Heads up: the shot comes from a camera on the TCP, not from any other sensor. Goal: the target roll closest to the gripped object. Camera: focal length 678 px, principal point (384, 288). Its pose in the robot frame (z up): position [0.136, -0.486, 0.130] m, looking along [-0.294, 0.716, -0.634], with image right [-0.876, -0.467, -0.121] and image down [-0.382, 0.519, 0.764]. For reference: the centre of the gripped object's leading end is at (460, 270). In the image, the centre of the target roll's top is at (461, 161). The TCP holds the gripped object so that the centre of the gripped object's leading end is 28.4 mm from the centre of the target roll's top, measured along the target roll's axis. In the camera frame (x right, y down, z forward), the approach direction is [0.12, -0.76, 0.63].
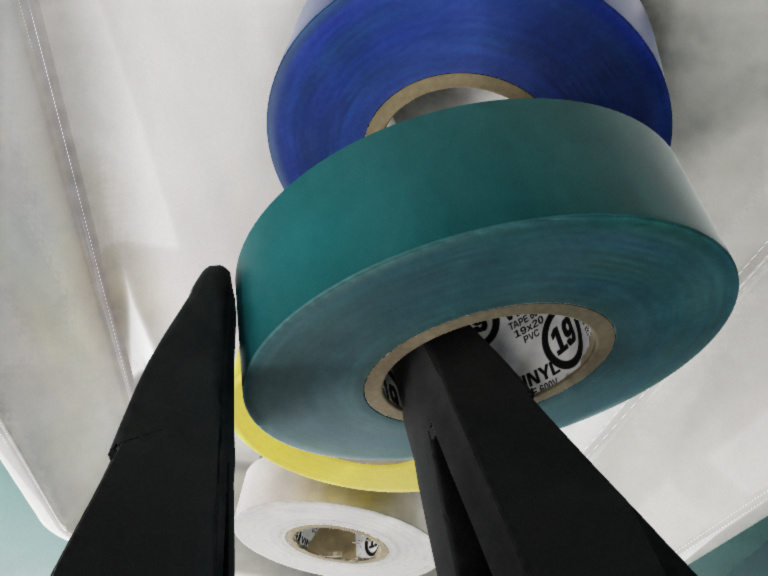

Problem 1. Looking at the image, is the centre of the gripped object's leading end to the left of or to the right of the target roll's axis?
Right
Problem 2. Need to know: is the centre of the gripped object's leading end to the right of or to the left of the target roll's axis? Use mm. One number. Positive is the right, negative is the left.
1
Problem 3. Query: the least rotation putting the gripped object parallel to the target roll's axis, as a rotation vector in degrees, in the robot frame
[-2, 18, 0]
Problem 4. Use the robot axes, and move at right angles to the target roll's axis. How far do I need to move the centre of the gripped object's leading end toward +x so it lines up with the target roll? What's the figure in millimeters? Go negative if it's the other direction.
1
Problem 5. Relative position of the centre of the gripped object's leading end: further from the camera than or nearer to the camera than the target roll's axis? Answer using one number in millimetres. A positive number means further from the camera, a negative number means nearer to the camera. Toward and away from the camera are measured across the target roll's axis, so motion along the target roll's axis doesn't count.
-1
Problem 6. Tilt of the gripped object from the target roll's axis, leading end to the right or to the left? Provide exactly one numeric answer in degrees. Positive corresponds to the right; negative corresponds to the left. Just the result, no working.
-16
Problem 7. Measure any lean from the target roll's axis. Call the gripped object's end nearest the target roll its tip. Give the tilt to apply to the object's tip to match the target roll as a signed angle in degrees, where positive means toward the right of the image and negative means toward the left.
+16°
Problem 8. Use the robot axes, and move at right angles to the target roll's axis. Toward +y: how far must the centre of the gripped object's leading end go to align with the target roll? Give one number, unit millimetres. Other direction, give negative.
1
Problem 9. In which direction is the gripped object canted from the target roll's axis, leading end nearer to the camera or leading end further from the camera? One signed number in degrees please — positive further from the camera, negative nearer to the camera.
-8
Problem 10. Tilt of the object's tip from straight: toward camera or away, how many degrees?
Toward, 8°
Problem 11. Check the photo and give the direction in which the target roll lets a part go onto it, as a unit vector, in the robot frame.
[0.00, 0.00, -1.00]
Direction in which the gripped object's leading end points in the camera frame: [-0.17, -0.83, 0.53]
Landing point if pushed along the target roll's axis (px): (467, 158)
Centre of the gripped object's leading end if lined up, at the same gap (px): (452, 272)
